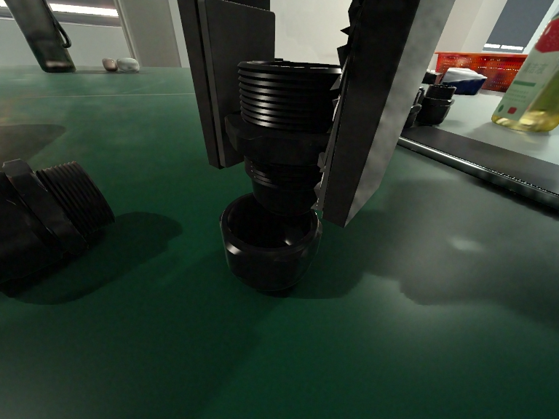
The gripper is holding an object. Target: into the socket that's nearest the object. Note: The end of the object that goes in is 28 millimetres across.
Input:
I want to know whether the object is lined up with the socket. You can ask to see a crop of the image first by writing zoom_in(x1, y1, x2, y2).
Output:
zoom_in(140, 0, 440, 300)
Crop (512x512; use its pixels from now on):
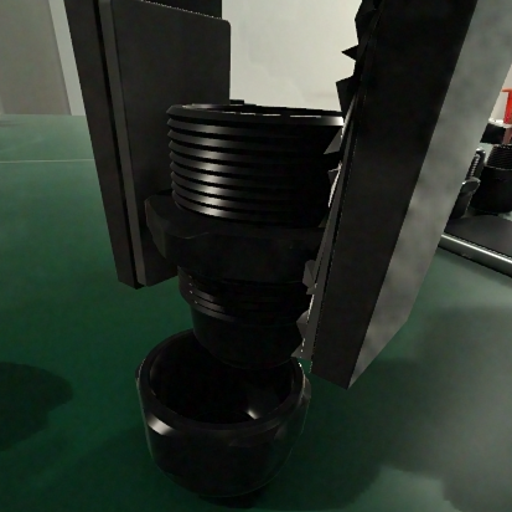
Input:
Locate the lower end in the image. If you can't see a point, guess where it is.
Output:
(251, 343)
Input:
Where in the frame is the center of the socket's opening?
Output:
(222, 368)
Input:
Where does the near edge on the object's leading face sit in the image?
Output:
(251, 373)
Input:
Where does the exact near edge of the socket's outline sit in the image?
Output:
(217, 422)
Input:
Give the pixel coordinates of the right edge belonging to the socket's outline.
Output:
(294, 372)
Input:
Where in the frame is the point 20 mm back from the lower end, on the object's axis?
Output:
(257, 262)
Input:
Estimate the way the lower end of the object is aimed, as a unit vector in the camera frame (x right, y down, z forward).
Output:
[-0.04, 0.80, 0.60]
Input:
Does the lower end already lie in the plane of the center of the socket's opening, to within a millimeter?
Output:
no
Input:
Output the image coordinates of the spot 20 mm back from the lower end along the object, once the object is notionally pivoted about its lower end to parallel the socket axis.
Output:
(258, 262)
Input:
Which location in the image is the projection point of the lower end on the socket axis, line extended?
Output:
(222, 355)
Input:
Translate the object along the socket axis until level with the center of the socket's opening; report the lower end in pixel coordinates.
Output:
(250, 355)
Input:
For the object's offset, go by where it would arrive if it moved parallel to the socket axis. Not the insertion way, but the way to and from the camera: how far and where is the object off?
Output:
5.4 mm too far from the camera
